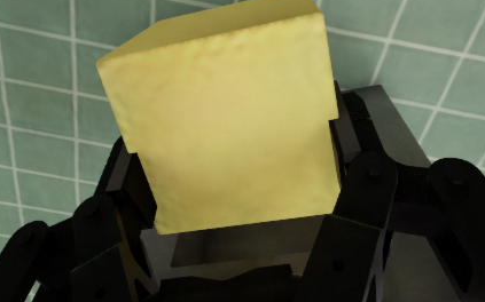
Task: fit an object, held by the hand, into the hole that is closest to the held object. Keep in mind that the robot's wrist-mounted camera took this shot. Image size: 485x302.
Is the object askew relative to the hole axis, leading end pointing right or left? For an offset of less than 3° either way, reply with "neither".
neither
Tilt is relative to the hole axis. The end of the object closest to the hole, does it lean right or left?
It leans left.
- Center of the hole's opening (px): [261, 193]
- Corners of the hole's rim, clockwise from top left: [198, 159], [329, 138], [358, 245], [169, 268]
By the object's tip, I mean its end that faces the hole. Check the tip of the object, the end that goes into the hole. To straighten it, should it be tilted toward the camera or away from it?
Away from it
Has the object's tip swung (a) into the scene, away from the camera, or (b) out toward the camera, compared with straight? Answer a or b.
b
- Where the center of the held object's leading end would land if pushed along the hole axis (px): [262, 194]
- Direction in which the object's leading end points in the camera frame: [0.21, 0.91, 0.35]
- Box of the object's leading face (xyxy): [157, 124, 353, 236]
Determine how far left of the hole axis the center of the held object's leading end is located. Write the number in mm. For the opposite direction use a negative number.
0
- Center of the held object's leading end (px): [256, 171]
